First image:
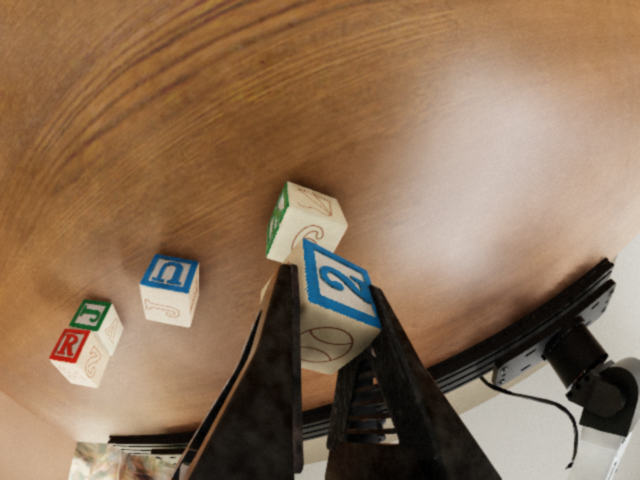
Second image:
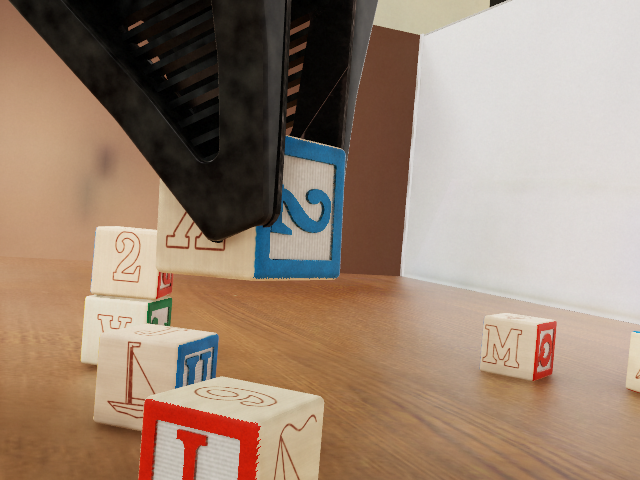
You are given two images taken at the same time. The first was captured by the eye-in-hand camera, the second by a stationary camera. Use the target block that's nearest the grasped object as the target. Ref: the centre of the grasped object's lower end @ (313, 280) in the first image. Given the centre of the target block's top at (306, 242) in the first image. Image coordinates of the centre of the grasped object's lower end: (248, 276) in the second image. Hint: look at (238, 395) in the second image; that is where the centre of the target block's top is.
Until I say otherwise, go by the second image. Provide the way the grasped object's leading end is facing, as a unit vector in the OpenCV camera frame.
[-0.05, 1.00, -0.01]
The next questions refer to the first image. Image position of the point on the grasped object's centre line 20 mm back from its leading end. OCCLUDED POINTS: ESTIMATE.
(318, 321)
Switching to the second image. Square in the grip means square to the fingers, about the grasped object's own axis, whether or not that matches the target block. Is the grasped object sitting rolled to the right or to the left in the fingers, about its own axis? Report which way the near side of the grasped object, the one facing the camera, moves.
left
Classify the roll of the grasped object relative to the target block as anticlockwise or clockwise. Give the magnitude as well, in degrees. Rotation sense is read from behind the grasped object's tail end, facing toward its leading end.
11 degrees clockwise
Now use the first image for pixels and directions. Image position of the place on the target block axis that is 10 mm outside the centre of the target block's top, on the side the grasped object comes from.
(308, 255)
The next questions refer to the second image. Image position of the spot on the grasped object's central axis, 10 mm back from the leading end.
(251, 231)
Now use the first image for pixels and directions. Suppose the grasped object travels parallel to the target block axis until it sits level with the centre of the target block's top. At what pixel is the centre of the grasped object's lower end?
(306, 242)
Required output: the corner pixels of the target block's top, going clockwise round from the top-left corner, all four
(287, 204), (349, 225), (322, 275), (264, 258)
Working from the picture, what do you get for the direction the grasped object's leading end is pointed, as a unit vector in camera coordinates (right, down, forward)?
[-0.10, -0.56, 0.82]
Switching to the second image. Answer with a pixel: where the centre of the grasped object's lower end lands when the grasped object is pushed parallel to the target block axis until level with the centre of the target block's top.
(239, 396)
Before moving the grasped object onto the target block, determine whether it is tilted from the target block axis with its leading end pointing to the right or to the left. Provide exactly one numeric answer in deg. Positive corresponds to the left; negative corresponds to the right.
-2
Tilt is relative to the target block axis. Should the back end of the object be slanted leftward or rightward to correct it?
It should be slanted rightward.
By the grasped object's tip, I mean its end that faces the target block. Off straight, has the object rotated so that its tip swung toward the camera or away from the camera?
Toward the camera
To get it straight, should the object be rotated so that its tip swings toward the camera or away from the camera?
Away from the camera
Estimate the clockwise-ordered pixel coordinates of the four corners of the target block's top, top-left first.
(141, 395), (220, 374), (326, 395), (260, 422)
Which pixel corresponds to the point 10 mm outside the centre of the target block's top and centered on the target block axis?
(241, 351)
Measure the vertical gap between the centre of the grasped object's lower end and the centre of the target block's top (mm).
27.1
